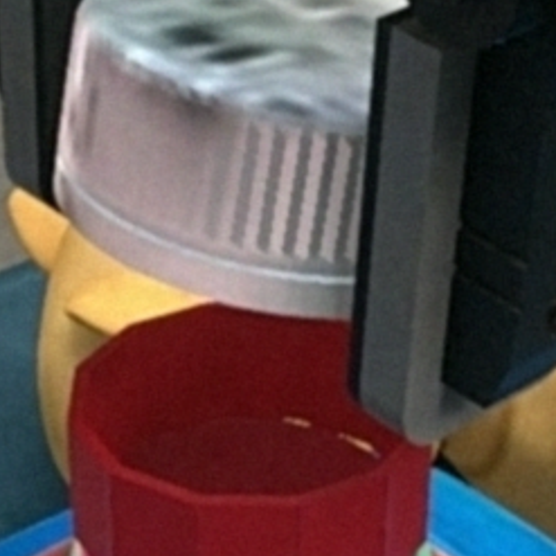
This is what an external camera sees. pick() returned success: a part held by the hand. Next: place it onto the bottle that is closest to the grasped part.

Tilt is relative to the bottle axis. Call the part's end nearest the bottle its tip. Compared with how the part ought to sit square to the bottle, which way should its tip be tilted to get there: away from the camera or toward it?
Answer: Away from the camera

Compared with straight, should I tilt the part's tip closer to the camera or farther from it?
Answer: Farther from the camera.

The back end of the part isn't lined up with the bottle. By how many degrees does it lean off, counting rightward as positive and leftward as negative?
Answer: +8°

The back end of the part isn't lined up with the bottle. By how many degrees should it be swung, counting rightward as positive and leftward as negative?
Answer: -8°

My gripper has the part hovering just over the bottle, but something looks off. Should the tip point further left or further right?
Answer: Further right.

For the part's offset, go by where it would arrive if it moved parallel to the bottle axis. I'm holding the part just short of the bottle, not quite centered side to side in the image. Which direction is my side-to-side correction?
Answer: Leftward.

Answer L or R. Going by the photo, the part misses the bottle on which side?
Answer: R

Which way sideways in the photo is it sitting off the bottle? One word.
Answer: right

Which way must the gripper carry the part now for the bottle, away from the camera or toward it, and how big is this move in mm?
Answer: Toward the camera, 2 mm.

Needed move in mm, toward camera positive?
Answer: 2 mm
